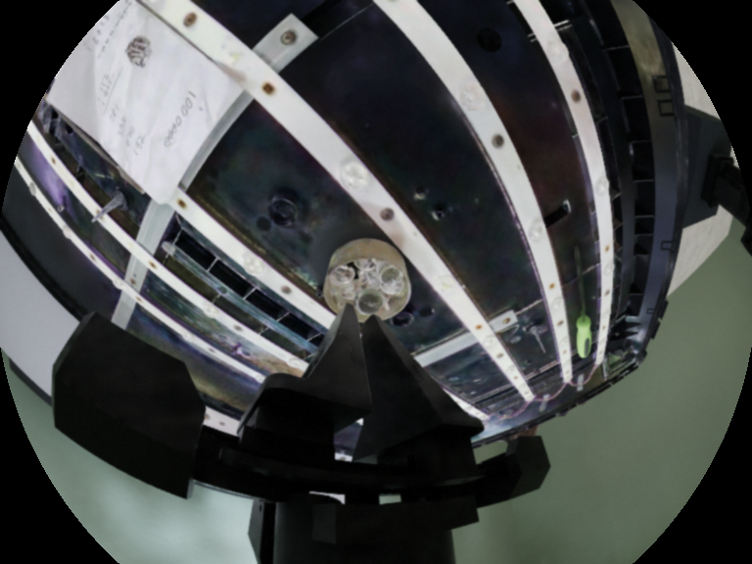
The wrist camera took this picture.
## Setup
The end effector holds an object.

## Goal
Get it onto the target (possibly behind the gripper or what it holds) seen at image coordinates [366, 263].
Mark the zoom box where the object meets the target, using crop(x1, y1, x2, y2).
crop(320, 230, 420, 330)
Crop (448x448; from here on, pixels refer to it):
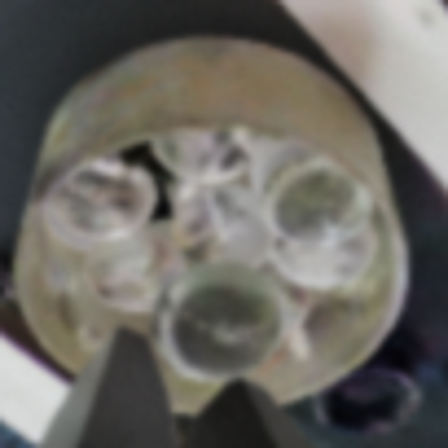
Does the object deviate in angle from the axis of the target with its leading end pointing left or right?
left
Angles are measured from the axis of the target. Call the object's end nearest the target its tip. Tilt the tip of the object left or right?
Right
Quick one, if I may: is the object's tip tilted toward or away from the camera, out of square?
Away
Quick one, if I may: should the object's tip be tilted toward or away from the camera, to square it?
Toward
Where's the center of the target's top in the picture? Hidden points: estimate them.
(207,149)
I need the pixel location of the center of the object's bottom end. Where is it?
(217,317)
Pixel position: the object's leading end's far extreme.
(220,373)
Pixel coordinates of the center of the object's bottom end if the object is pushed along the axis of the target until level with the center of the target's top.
(214,149)
